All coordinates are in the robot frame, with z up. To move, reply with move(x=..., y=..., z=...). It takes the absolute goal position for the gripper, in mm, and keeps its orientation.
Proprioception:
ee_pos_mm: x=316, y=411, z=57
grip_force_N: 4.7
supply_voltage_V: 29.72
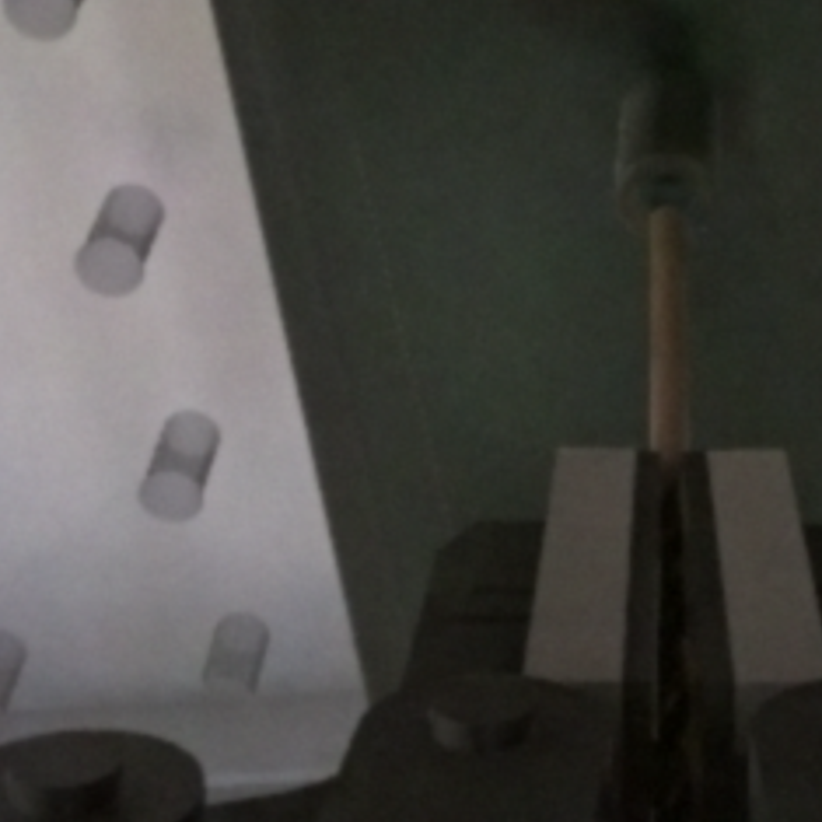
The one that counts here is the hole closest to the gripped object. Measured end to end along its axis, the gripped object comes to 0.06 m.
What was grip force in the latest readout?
4.7 N

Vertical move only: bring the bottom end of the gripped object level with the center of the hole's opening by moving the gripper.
move(x=316, y=411, z=54)
